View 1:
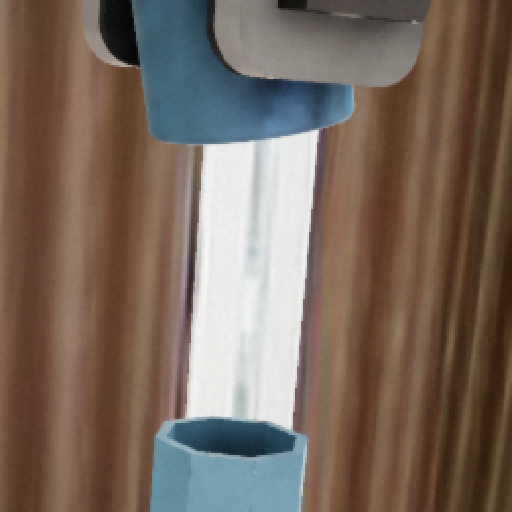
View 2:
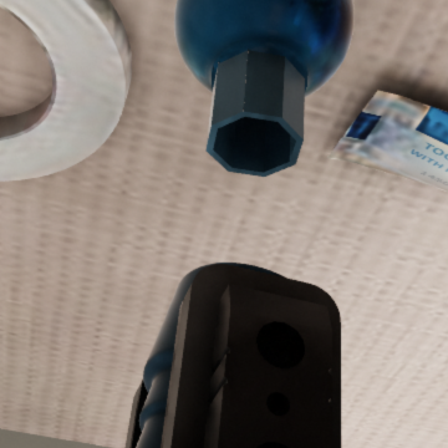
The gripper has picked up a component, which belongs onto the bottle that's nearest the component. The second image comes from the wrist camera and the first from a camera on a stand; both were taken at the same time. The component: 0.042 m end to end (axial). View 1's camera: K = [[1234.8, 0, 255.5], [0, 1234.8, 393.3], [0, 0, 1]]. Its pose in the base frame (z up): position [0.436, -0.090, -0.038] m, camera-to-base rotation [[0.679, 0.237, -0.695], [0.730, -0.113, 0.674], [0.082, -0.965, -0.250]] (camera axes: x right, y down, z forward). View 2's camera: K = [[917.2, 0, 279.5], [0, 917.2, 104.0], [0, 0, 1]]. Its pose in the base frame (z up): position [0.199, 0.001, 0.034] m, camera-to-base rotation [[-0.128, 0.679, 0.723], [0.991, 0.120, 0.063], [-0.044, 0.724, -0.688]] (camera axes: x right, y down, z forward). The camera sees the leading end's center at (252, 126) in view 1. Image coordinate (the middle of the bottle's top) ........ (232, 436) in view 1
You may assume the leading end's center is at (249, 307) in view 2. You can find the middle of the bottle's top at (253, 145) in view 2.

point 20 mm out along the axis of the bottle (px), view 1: (245, 271)
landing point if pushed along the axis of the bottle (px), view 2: (262, 138)

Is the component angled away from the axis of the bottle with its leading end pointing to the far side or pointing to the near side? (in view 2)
far side

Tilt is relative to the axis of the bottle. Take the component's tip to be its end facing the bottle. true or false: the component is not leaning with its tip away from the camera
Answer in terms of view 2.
false
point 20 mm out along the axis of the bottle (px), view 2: (246, 231)

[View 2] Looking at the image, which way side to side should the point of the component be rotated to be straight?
Left

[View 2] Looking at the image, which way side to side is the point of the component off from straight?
Right
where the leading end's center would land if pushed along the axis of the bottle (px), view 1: (228, 429)

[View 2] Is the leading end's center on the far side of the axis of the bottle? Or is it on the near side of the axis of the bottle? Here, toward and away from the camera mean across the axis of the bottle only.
near side

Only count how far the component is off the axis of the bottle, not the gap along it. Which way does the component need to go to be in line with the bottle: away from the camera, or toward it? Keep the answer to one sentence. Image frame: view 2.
It needs to go away from the camera.

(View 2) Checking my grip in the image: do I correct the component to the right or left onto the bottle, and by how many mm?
Left, 1.6 mm

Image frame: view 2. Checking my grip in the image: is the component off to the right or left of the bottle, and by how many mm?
Right, 1.6 mm
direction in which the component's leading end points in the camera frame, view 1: [0.11, 0.93, 0.34]
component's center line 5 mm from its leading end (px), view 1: (247, 81)
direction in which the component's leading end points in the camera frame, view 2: [0.24, -0.65, 0.73]
